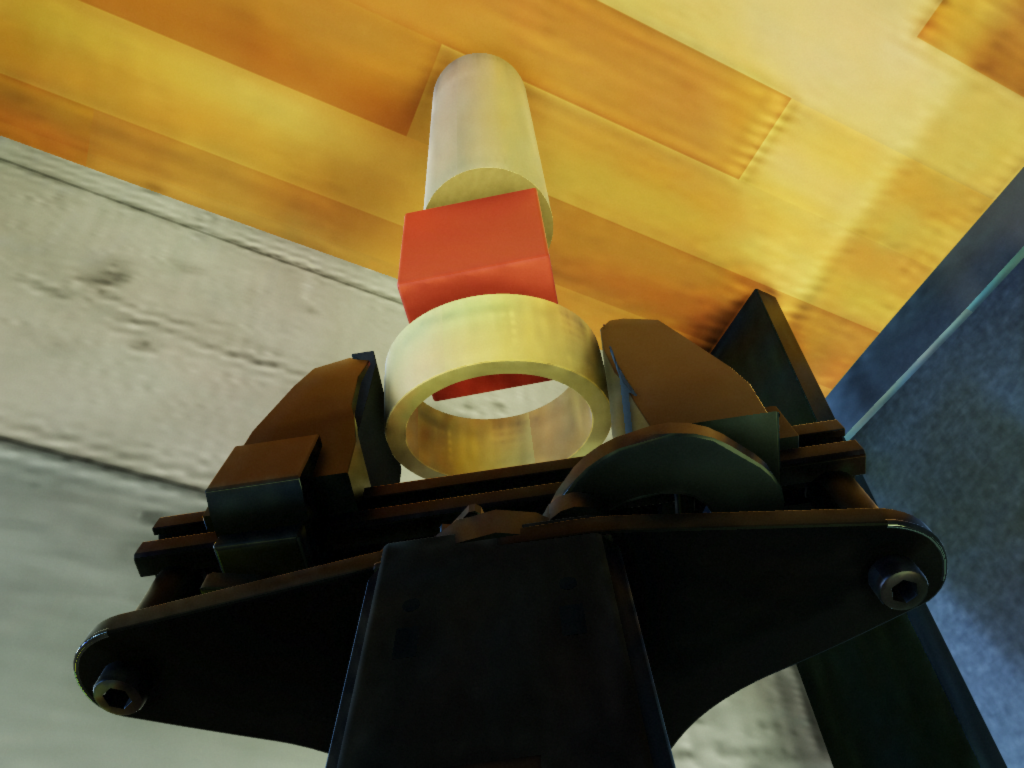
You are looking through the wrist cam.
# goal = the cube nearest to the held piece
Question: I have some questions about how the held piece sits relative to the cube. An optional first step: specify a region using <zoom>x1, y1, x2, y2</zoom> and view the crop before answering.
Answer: <zoom>330, 120, 680, 470</zoom>
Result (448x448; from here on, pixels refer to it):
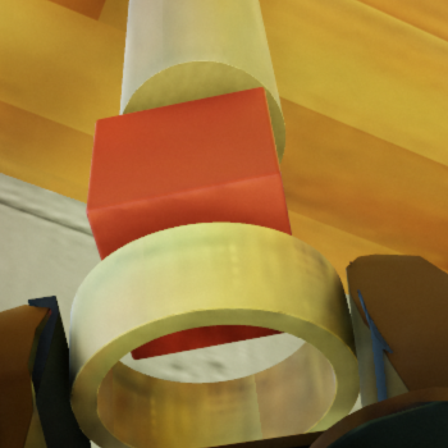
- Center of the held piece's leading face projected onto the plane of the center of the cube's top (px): (207, 285)

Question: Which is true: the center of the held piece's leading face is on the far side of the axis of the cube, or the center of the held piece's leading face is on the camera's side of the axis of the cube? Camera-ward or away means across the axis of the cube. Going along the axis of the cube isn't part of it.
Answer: Far side

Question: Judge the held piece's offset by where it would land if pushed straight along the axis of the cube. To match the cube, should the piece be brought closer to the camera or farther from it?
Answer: Closer

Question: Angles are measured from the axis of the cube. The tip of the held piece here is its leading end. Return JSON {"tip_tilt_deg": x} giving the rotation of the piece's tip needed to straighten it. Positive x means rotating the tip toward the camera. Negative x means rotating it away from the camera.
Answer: {"tip_tilt_deg": -15}

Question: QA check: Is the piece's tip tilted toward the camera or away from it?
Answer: The tip is tilted 15° toward the camera.
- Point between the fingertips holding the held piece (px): (214, 352)

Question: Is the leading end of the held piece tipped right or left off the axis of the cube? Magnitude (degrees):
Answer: Left, 2°

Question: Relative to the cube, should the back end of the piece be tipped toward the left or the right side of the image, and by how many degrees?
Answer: Toward the left side, 2 degrees
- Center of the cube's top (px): (202, 274)
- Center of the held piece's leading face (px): (209, 317)
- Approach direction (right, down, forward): [-0.05, -0.60, 0.79]
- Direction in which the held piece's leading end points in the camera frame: [-0.09, -0.79, 0.61]
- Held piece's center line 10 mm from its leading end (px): (214, 371)
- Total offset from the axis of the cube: 2.3 mm
